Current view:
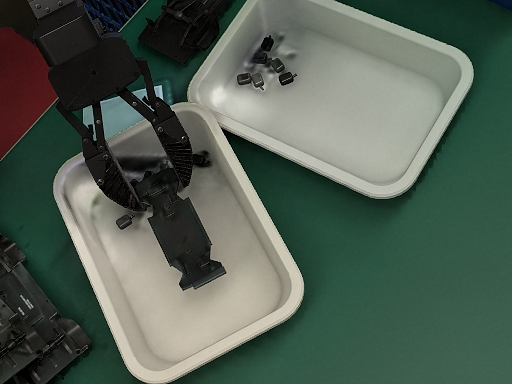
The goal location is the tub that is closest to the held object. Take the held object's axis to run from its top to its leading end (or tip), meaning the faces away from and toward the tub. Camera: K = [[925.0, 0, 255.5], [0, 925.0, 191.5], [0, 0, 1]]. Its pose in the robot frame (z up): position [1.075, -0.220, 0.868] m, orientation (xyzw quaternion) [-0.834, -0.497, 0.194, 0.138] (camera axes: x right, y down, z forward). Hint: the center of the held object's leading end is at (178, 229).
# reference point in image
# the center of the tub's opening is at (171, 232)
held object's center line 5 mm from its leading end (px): (177, 226)
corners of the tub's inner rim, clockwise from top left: (54, 174), (194, 101), (302, 297), (144, 381)
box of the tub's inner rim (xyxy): [54, 101, 302, 381]
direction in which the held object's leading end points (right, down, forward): [0.19, 0.43, 0.88]
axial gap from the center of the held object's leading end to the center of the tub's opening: 0.89 cm
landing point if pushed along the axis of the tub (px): (180, 232)
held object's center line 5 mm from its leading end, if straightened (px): (177, 227)
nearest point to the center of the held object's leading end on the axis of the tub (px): (168, 228)
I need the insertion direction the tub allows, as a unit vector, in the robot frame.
[0.00, 0.00, -1.00]
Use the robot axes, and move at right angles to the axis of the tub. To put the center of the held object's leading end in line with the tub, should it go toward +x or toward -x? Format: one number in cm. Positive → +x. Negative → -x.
-0.55
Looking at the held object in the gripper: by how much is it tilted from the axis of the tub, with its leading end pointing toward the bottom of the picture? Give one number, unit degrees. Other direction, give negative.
0.5
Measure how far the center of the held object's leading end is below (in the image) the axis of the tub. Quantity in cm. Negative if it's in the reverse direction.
0.12
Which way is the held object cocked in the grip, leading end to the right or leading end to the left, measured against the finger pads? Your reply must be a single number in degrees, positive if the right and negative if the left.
-0.1
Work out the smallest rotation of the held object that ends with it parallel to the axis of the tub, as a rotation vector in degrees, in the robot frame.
[0, 0, 0]
